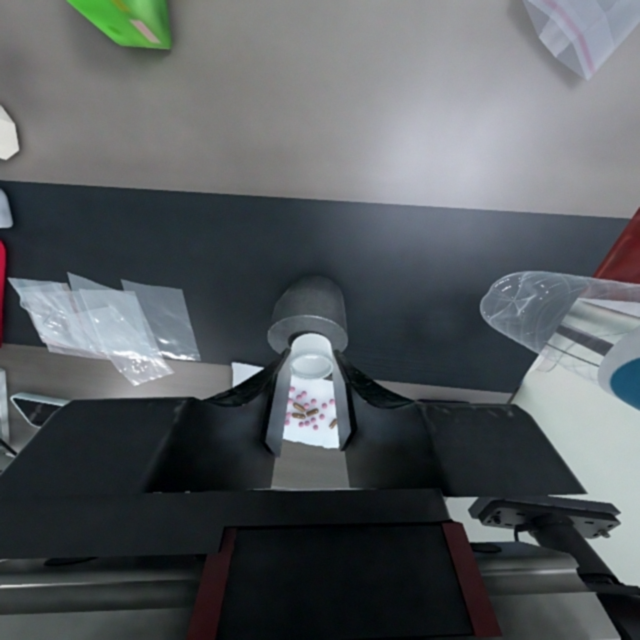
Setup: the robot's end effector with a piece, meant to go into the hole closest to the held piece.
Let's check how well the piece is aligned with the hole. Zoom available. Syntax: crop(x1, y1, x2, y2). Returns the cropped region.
crop(260, 290, 360, 390)
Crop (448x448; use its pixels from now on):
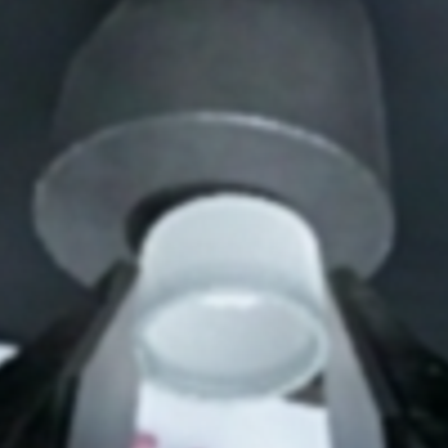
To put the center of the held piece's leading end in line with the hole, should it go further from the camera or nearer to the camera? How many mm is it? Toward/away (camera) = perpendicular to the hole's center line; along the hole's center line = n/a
0 mm
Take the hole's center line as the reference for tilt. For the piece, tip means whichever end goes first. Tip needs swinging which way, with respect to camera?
Toward the camera.
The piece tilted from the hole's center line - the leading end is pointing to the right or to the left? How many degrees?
left, 1°
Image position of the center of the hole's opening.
[214, 236]
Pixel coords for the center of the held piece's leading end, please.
[230, 252]
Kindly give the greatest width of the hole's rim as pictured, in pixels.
182 px
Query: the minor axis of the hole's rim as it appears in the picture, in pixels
101 px
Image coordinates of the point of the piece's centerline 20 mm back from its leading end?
[228, 346]
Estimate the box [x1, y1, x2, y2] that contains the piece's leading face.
[142, 191, 318, 306]
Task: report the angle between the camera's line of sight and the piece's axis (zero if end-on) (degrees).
49°
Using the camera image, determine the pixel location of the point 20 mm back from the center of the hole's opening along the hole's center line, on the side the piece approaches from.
[207, 336]
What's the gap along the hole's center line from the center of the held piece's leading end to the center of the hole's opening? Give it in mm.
3 mm
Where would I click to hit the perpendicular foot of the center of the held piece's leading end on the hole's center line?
[213, 252]
